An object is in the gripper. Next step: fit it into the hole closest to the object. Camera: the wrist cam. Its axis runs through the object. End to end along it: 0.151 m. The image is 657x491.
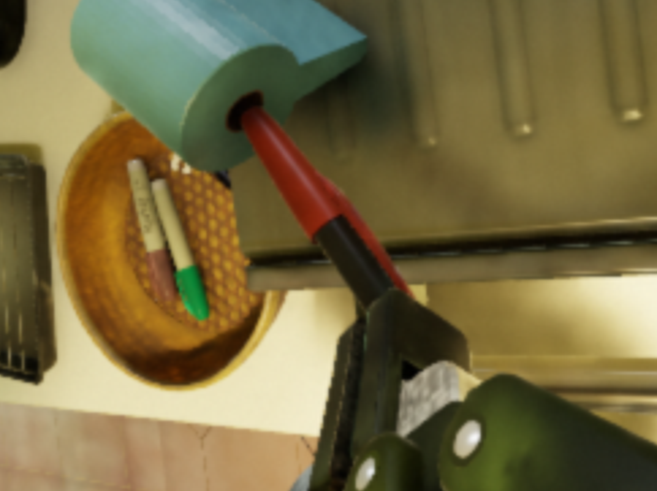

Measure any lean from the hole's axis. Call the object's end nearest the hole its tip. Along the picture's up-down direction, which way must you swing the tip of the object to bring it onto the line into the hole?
Downward

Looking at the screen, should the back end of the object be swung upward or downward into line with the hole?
upward

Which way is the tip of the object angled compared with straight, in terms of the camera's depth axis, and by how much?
Away from the camera, 3°

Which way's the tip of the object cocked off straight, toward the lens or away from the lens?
Away
